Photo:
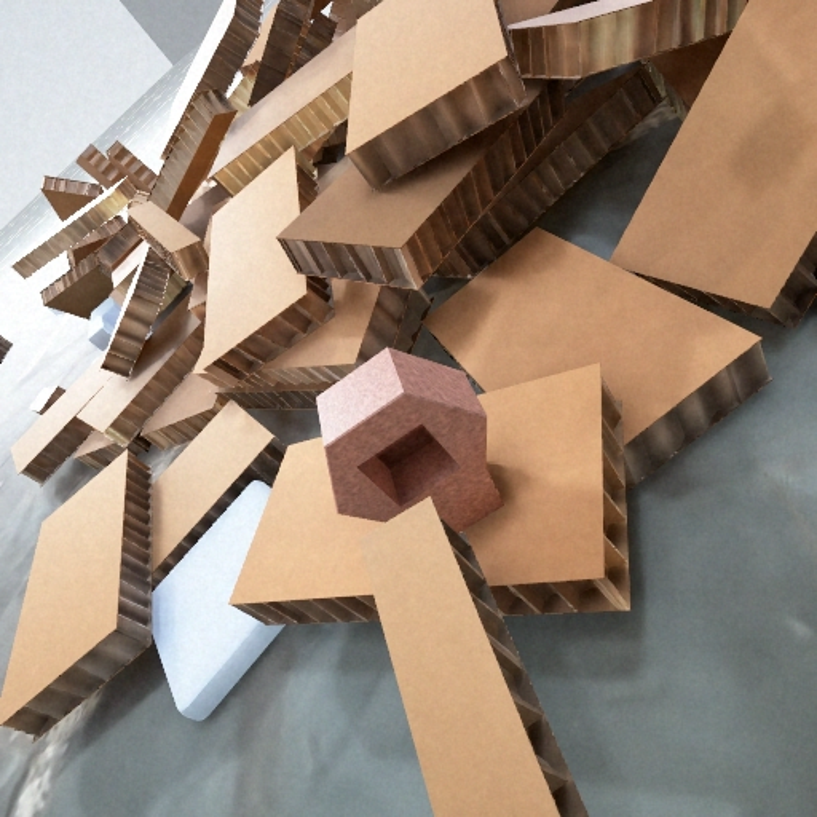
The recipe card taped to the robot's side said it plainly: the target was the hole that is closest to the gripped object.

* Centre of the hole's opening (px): (410, 467)
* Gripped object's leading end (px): (413, 534)
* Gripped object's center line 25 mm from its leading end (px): (438, 605)
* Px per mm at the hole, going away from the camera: 2.1
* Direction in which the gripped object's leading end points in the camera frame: [-0.28, -0.65, 0.70]
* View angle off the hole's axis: 44°
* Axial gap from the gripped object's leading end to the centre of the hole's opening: 24.1 mm
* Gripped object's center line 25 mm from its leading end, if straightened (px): (433, 601)
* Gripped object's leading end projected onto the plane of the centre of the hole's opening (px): (398, 482)
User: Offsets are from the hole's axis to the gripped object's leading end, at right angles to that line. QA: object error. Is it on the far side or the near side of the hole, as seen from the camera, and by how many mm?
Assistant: Far side, 5.2 mm
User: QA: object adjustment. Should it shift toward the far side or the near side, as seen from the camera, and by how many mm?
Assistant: Near side, 5.2 mm
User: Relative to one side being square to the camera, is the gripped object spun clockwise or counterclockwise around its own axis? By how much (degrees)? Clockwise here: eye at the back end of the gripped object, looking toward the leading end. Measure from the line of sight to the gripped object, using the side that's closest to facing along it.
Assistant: 17° counterclockwise
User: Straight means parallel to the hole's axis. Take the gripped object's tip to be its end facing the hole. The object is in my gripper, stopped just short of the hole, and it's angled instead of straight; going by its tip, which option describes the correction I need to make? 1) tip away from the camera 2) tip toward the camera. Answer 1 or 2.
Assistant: 1
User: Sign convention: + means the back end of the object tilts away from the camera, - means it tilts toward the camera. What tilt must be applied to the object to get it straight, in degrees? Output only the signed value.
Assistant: -7
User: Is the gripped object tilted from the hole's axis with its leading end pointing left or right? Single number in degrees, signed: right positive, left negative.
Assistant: -3
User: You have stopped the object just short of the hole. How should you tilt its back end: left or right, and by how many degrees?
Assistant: Left, 3°
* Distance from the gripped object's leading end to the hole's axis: 7.6 mm
